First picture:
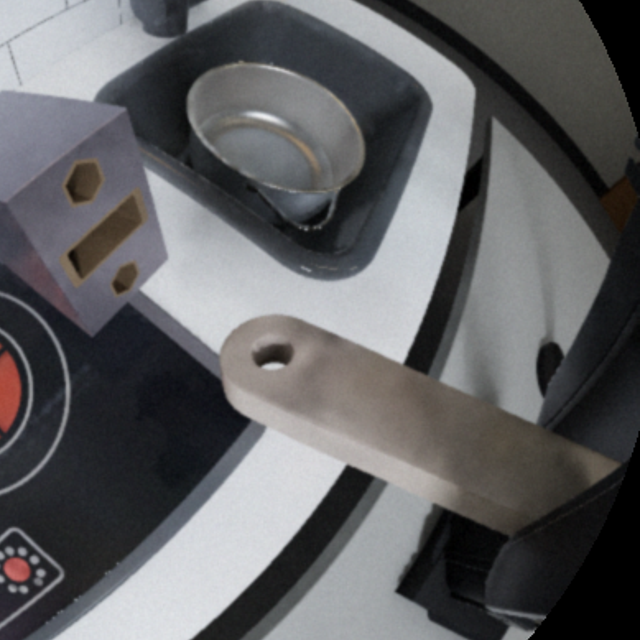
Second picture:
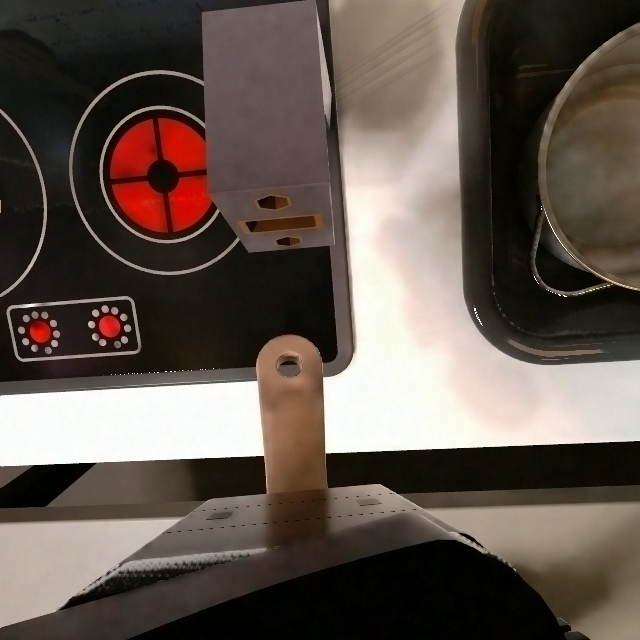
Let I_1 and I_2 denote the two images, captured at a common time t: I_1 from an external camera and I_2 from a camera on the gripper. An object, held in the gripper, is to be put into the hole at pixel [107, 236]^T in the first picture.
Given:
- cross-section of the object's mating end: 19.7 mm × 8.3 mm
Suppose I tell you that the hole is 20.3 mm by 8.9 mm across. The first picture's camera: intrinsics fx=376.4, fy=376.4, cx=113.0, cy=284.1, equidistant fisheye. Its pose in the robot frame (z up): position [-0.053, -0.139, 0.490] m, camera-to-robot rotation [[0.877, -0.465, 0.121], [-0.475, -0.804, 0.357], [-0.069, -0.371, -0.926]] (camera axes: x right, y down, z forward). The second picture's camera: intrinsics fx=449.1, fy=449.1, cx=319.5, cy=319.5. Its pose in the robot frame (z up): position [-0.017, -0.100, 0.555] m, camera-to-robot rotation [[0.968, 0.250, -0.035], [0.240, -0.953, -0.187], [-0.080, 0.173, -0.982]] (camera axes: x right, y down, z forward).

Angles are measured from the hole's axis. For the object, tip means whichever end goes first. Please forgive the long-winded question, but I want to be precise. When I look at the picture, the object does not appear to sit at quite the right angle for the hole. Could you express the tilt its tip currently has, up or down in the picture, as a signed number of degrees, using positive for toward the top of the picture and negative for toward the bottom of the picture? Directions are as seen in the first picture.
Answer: -7°
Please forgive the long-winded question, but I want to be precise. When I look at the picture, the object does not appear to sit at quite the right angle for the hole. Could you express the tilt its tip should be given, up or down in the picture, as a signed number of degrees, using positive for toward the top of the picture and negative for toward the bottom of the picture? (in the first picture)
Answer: +7°
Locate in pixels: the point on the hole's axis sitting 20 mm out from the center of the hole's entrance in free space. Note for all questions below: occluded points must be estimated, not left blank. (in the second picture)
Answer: (285, 289)
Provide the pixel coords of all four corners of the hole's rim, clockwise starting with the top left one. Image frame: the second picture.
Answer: (244, 221), (314, 215), (316, 226), (251, 232)
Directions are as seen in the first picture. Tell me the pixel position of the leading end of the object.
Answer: (231, 346)
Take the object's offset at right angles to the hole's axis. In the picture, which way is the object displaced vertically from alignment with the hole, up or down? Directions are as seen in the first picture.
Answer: Down
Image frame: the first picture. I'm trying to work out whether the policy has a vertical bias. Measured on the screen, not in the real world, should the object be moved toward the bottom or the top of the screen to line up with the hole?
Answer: Top
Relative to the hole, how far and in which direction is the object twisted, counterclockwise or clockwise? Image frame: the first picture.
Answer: It's twisted 9° clockwise.
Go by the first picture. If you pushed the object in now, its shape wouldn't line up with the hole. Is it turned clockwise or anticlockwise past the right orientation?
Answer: It's turned clockwise past it.
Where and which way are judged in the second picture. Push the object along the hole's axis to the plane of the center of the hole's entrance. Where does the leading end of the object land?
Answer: (281, 238)
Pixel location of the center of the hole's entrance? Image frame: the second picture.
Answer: (281, 224)
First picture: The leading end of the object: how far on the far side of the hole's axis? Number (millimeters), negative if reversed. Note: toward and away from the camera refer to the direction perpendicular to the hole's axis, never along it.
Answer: 10
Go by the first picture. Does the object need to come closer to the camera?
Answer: Yes.
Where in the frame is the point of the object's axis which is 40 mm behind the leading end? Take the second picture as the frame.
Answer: (295, 473)
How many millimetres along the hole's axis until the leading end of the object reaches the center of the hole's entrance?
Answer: 33 mm
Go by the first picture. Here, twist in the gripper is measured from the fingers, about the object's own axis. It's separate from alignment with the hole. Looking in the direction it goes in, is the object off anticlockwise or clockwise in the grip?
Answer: clockwise
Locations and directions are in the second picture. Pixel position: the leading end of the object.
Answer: (287, 338)
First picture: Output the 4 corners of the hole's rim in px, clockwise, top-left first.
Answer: (66, 254), (133, 193), (142, 221), (81, 280)
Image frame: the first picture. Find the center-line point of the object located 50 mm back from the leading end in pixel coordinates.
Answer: (471, 456)
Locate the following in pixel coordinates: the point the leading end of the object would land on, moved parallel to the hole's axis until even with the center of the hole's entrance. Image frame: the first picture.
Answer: (116, 274)
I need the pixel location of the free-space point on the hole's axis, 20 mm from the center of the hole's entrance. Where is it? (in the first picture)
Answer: (179, 276)
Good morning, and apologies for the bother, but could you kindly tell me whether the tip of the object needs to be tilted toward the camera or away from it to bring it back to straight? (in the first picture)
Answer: Toward
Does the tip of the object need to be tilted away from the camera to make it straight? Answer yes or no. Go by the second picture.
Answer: no
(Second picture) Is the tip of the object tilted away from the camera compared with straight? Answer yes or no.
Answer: yes
